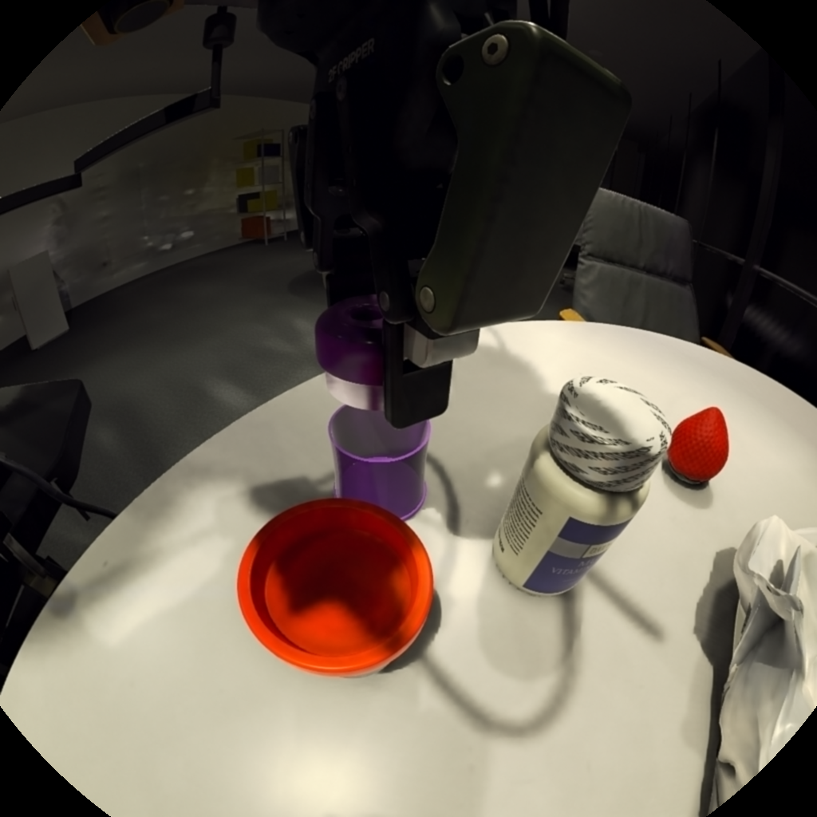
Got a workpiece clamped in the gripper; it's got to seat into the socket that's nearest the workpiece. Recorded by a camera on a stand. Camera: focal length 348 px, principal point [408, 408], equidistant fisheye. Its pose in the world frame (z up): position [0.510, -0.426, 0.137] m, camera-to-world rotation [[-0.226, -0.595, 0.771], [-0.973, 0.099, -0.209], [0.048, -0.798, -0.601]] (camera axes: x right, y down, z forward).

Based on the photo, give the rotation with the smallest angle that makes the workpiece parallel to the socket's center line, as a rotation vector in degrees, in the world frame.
[-1, 0, 0]
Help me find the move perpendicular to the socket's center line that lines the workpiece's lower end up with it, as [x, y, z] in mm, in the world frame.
[0.4, -0.4, 0.0]
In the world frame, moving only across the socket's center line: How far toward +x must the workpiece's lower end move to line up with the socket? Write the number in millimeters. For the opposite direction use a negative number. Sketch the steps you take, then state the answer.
Move to the right ≈ 0.3 mm, along [-0.16, -0.99, 0.00]
Move away from the viewer ≈ 0.4 mm, along [0.99, -0.16, 0.00]
x: 0.3 × -0.16 + 0.4 × 0.99 = 0.3 mm
Answer: 0.3
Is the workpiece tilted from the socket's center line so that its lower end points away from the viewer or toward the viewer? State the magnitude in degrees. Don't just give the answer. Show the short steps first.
If it were straight, the workpiece would be seen about 58° from end-on
It's seen about 58° from end-on
Its back end leans 58 - 58 = 0°
Answer: 0°
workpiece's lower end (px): [378, 379]
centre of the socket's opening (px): [379, 425]
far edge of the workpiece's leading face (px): [378, 355]
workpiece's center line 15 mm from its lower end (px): [379, 344]
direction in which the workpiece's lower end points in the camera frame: [-0.07, 0.80, 0.59]
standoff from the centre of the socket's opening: 23.1 mm
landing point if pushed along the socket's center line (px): [378, 425]
